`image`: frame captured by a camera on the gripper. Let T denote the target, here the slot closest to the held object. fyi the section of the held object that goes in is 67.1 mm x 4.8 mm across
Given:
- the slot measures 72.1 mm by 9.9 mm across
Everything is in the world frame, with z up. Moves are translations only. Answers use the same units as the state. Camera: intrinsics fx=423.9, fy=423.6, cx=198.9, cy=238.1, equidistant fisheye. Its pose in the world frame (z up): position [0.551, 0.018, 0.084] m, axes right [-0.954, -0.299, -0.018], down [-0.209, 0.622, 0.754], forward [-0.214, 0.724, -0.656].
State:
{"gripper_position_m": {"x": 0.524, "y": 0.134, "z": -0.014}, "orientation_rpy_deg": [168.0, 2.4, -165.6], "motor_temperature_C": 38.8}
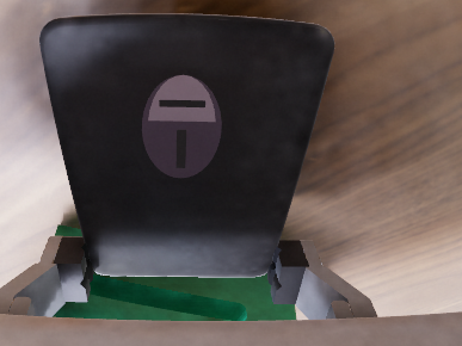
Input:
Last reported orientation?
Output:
[168.0, 2.4, -165.6]
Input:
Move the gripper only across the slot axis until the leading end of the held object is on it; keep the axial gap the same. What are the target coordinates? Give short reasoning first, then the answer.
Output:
Now at {"x": 0.524, "y": 0.134, "z": -0.014}
Move by {"x": 0.000, "y": 0.000, "z": -0.002}
x: 0.524 + 0.000 = 0.524
y: 0.134 + 0.000 = 0.134
z: -0.014 - 0.002 = -0.016
Final answer: {"x": 0.524, "y": 0.134, "z": -0.016}
